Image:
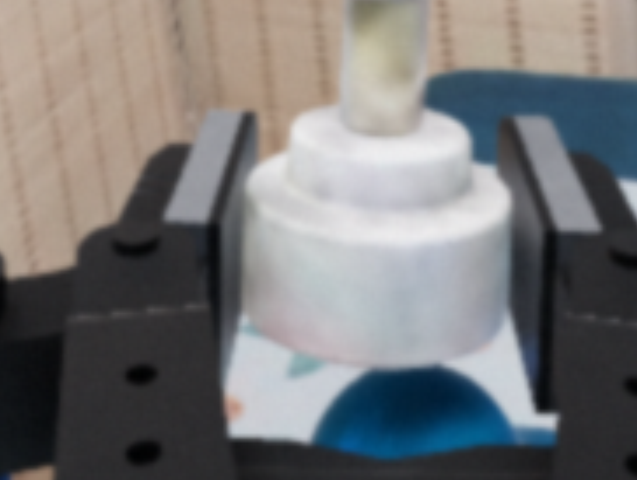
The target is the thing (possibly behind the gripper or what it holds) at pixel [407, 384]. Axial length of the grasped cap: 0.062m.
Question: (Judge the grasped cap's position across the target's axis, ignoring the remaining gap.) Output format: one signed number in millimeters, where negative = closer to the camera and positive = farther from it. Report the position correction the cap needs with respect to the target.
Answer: -5.8

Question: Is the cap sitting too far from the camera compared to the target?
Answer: Yes

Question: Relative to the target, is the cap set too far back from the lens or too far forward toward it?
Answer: Too far back from the lens, 5.8 mm.

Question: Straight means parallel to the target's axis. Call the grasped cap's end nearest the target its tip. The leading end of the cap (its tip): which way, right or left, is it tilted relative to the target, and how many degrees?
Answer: Left, 7.8°

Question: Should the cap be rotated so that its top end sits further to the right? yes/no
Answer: no

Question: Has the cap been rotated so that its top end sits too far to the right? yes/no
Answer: yes

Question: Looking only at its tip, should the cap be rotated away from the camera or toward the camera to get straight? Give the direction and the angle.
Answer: Away from the camera, 6.8°

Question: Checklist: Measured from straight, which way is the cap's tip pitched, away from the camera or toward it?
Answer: The tip is pitched 6.8° toward the camera.

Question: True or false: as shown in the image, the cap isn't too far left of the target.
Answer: False

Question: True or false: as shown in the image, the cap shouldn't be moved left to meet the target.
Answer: True

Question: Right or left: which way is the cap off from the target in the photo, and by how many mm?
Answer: Left, 3.6 mm
